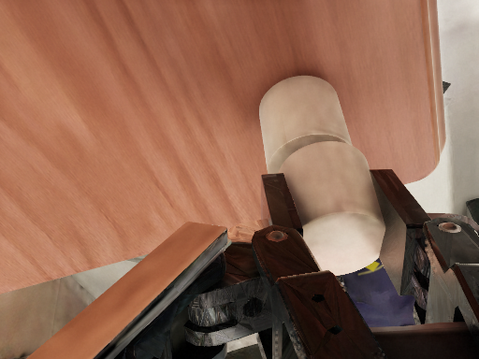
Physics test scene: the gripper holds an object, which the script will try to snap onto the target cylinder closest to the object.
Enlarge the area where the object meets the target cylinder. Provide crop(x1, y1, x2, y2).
crop(200, 90, 390, 280)
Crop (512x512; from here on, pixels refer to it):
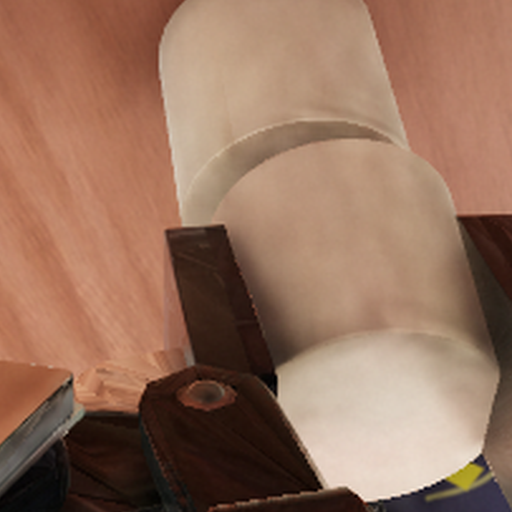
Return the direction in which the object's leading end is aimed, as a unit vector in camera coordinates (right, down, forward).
[-0.06, -0.70, 0.71]
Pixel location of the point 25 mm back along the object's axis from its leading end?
(368, 392)
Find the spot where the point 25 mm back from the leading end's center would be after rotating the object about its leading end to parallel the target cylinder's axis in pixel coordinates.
(372, 398)
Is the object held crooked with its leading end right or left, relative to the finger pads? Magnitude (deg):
left, 0.2 degrees
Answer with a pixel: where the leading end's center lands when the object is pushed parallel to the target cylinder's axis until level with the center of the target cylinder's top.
(322, 202)
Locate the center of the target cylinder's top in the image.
(299, 207)
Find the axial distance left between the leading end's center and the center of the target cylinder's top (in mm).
4.3 mm
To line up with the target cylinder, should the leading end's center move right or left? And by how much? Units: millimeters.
left, 2.8 mm
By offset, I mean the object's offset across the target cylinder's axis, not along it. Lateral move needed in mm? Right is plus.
-2.8 mm
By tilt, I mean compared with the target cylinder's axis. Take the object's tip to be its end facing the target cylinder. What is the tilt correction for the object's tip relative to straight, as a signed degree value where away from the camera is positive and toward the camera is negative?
-2.8°
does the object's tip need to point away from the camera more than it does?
no
